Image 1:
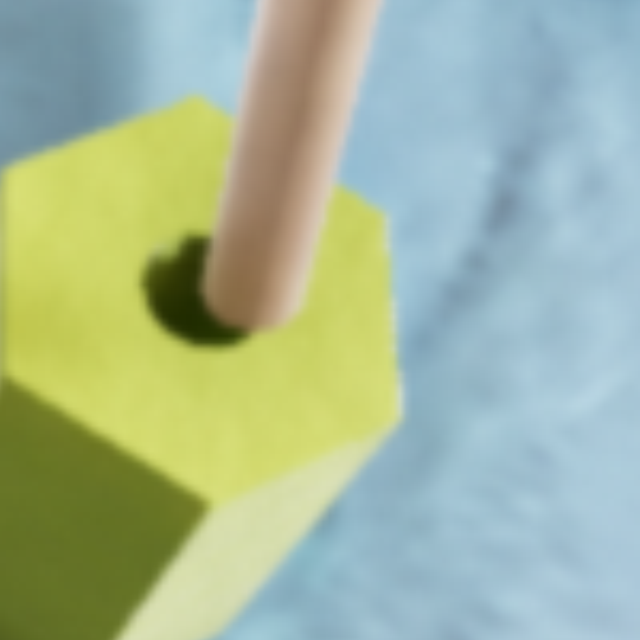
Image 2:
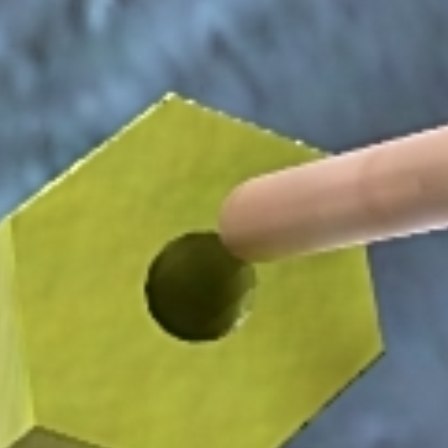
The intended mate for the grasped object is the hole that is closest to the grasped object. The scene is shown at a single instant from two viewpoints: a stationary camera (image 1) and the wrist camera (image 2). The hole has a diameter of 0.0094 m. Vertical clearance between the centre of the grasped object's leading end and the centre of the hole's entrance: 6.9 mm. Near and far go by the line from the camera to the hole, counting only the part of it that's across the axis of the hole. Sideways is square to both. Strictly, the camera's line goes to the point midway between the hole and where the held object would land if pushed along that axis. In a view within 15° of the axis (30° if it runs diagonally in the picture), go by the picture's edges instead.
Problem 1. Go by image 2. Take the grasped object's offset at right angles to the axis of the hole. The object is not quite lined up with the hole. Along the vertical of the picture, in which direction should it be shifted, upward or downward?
Downward
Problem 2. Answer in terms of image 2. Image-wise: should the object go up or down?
Down
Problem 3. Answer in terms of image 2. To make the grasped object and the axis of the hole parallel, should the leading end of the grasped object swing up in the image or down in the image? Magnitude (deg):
Down, 12 deg
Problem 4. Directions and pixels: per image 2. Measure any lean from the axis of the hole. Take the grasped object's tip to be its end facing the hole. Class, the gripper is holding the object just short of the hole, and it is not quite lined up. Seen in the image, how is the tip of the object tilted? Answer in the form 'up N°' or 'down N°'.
up 12°
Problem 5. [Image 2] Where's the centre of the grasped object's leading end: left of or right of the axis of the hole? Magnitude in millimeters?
Right, 2 mm
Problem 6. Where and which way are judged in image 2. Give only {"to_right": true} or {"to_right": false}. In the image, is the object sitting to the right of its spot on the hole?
{"to_right": true}
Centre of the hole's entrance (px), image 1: (204, 290)
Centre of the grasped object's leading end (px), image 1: (250, 296)
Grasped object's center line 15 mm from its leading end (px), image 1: (285, 148)
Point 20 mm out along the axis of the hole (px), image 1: (290, 139)
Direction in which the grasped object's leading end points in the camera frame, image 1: [-0.12, 0.53, 0.84]
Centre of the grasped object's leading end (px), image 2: (258, 220)
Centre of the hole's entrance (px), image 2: (201, 286)
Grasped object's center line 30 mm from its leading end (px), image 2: (382, 191)
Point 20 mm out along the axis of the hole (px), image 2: (285, 217)
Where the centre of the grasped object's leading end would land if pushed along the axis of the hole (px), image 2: (230, 244)
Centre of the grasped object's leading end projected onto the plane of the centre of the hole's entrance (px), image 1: (222, 342)
